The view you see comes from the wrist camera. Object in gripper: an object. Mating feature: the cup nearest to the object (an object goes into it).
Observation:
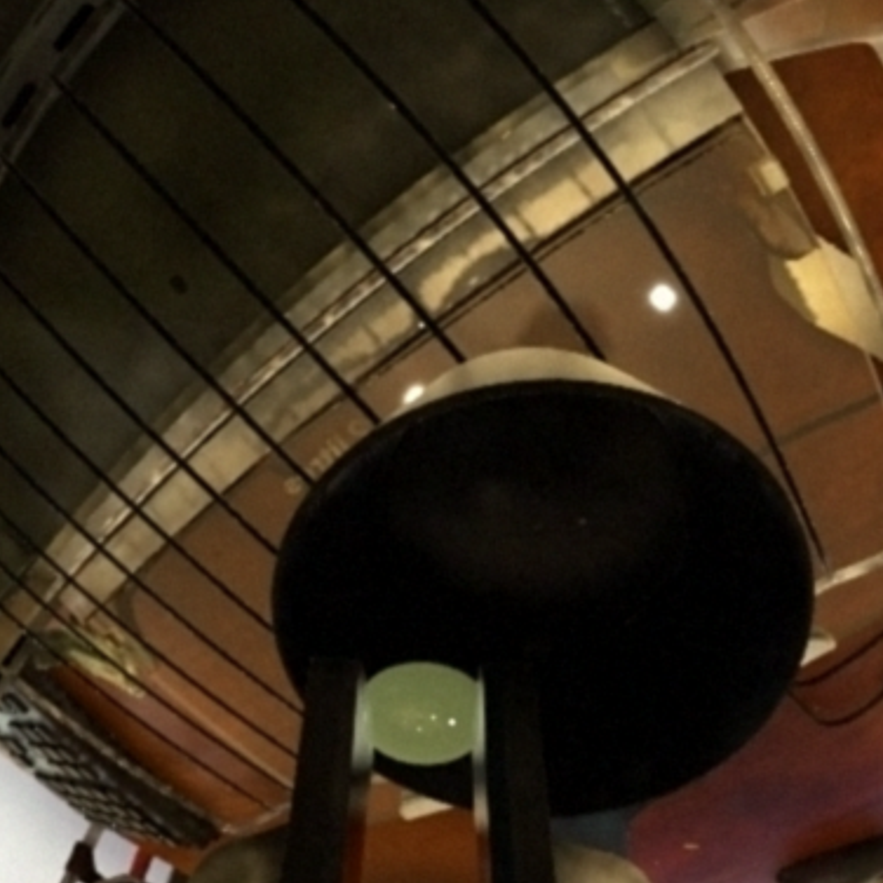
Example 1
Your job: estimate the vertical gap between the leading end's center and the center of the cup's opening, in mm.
4.4 mm
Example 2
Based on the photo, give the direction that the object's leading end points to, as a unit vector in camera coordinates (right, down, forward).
[0.01, -0.54, 0.84]
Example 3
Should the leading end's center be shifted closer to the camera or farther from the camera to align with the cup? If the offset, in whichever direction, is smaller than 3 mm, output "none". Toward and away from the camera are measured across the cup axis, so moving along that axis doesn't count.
none
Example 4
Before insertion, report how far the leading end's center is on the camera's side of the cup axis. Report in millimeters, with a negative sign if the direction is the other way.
-0.1
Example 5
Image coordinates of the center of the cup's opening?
(549, 677)
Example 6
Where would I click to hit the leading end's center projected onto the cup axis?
(550, 699)
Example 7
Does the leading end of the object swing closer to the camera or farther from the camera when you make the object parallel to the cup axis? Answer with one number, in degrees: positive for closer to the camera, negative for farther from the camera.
1
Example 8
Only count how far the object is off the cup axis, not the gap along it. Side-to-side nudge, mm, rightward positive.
18.5 mm
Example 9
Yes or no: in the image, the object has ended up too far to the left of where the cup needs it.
Yes
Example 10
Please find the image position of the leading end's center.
(423, 695)
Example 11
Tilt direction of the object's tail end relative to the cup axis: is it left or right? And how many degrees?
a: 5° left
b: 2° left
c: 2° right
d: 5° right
d
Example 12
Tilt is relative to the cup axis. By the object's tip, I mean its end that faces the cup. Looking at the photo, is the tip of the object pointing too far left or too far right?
It's pointing too far left.
